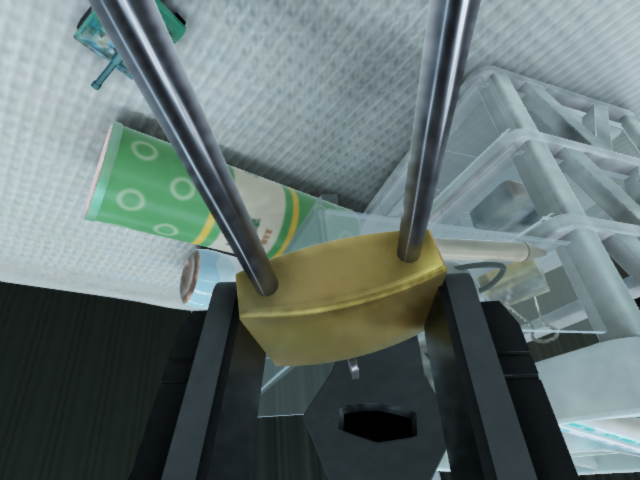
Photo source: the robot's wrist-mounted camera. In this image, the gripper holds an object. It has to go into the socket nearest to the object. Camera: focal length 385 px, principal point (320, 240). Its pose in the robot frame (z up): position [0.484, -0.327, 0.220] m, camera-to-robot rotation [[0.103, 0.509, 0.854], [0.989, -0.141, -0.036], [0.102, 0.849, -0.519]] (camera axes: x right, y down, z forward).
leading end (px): (349, 355)
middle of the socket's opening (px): (377, 422)
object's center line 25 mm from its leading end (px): (345, 325)
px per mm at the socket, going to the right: 1.9
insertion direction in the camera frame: [0.13, 0.51, 0.85]

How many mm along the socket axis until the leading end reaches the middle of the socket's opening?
Hard to tell from nearly end-on: roughly 94 to 118 mm. A side view would help.
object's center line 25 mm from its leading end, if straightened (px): (343, 328)
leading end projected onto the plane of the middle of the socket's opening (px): (362, 407)

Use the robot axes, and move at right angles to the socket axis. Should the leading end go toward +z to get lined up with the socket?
yes

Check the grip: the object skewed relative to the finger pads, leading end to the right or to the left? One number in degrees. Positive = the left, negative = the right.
0

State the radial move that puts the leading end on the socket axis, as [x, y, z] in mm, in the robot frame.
[-0.2, 6.4, 8.0]

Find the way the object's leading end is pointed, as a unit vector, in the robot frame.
[1.00, 0.00, 0.02]

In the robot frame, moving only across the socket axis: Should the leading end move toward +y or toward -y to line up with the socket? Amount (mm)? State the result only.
6.4 mm +y

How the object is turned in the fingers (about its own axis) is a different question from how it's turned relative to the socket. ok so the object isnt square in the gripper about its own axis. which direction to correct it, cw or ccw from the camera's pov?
cw

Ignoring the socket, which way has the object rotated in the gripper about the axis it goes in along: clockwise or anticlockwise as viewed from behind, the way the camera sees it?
anticlockwise

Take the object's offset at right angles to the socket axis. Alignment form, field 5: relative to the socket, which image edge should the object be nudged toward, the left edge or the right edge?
Right edge

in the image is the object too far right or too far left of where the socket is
too far left

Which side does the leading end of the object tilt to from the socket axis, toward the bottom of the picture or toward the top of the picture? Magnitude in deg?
1° down

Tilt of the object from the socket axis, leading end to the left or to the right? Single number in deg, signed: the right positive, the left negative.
-1

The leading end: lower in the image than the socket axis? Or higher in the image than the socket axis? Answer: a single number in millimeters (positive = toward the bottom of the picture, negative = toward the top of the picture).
-7.3

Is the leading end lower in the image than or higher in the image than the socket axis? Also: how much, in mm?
7.3 mm higher

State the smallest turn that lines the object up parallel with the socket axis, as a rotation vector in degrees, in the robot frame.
[0, 1, 2]
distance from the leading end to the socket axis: 10.3 mm
